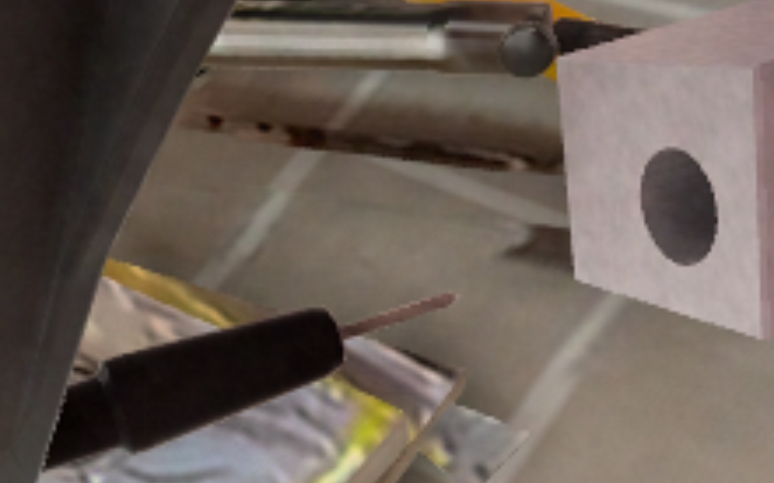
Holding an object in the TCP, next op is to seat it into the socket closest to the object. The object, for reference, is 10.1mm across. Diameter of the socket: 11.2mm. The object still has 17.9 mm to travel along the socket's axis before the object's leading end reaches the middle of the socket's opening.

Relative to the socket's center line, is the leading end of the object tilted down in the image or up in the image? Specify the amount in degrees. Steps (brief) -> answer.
Leading end at [460, 294]
30 mm back along its center line: [173, 390]
If it were straight, that would be at [173, 377]
The difference has a component of 12.3 px down in the image
At about 9.94 px/mm, that's 12.3 / 9.94 = 1.2 mm
Its back end leans asin(1.2 / 30) = 2° that way, so its leading end points up in the image
So: 2 deg up
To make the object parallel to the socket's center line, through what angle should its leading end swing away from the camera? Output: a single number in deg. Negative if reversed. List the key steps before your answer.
If it were straight, the object would be seen about 66° from end-on
It's seen about 70° from end-on
Its back end leans 70 - 66 = 4° farther from the camera, so its leading end points closer to the camera
So: 4
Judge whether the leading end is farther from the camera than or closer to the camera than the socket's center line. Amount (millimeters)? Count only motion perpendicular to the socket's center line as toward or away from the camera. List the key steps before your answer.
Leading end at [460, 294], socket at [677, 207]
Gap along the axis ≈ 17.9 mm
Pushed straight in, it lands at [631, 245]
Its miss has a component of 54.0 px farther from the camera
Scale that way ≈ 6.17 px/mm
Offset = 54.0 / 6.17 = 8.8 mm
So: 8.8 mm farther
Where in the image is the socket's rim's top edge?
[662, 148]
